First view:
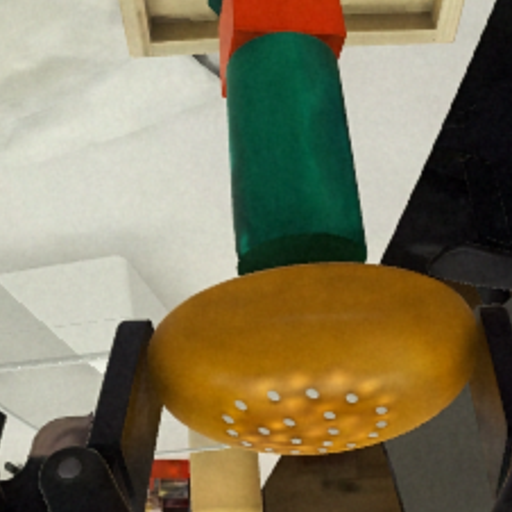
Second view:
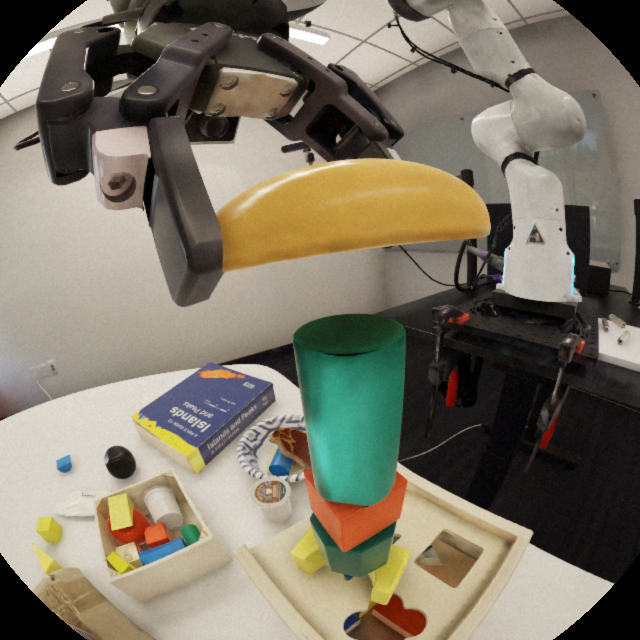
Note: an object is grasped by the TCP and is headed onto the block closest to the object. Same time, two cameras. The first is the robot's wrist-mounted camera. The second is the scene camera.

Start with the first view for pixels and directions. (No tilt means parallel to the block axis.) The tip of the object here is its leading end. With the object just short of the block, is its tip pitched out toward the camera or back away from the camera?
Back away from the camera
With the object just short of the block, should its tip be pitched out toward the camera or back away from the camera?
Out toward the camera
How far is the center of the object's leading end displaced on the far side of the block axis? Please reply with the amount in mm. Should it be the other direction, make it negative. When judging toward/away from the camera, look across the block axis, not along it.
0
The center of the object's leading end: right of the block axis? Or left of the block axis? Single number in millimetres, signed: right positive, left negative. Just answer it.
0
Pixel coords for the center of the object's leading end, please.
(312, 348)
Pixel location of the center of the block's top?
(302, 266)
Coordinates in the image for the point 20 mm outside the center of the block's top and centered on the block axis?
(311, 347)
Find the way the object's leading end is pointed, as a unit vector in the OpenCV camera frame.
[-0.07, -0.80, 0.60]
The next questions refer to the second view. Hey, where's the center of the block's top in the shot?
(349, 328)
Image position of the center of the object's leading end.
(344, 252)
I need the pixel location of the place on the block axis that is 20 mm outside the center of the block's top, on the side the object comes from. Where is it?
(343, 253)
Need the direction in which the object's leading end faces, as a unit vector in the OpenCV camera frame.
[0.15, 0.96, 0.23]
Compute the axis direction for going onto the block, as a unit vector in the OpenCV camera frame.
[0.09, 0.95, 0.29]
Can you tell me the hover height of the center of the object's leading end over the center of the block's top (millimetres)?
20
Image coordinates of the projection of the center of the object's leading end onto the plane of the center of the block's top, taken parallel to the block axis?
(349, 327)
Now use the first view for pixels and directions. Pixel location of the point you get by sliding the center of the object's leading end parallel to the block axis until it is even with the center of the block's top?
(304, 266)
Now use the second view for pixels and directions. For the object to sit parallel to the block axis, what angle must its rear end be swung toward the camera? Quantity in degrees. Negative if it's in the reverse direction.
3
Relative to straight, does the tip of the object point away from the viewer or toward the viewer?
toward
